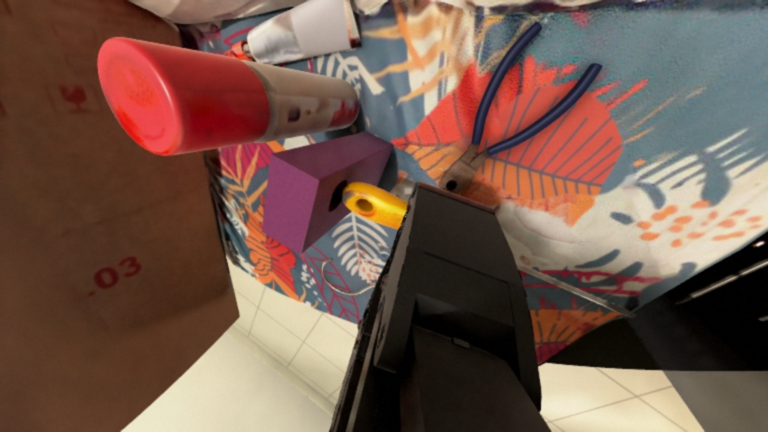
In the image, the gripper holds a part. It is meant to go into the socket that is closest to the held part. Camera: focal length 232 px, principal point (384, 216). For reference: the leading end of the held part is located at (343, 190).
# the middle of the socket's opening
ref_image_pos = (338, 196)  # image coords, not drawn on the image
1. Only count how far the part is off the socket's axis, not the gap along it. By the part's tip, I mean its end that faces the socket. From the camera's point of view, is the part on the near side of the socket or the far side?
The far side.
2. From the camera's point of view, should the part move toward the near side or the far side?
Toward the near side.
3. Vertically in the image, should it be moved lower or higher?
Lower
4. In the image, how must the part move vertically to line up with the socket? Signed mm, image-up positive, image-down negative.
-4 mm
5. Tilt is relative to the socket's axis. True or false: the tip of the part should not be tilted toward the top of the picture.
False
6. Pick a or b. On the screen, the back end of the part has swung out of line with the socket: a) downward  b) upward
b
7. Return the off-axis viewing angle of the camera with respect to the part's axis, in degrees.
72
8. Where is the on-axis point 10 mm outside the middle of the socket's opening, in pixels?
(352, 204)
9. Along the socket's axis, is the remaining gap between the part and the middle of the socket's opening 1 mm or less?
Yes
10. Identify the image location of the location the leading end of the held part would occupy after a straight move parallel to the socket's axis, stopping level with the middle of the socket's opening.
(343, 190)
